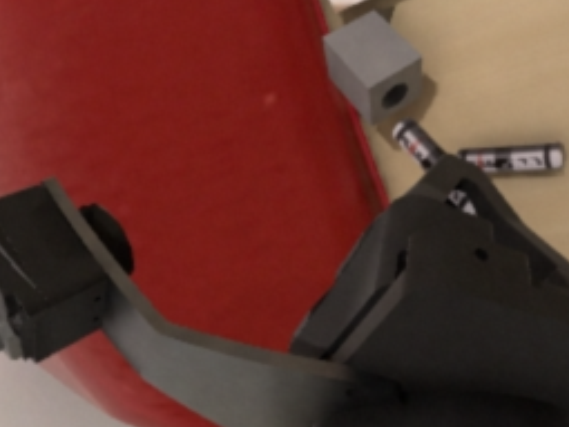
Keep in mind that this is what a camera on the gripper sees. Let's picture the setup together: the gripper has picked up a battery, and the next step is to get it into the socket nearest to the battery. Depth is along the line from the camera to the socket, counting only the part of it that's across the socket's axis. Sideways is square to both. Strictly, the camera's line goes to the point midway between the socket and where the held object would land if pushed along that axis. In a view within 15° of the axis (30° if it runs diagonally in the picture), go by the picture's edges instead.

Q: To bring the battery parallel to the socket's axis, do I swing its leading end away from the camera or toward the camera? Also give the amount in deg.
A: 0°
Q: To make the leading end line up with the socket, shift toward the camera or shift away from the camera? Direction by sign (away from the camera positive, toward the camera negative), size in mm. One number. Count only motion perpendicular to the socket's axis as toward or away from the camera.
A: -2.4
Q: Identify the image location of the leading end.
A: (400, 125)
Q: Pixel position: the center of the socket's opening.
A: (395, 96)
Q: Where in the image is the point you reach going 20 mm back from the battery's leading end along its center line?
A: (435, 161)
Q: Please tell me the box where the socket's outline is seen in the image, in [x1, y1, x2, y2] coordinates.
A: [381, 83, 408, 108]
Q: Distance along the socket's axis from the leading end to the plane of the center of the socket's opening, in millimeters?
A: 9.5 mm
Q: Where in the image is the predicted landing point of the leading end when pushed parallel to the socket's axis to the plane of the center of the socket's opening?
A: (385, 108)
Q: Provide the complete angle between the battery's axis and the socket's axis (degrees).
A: 0°
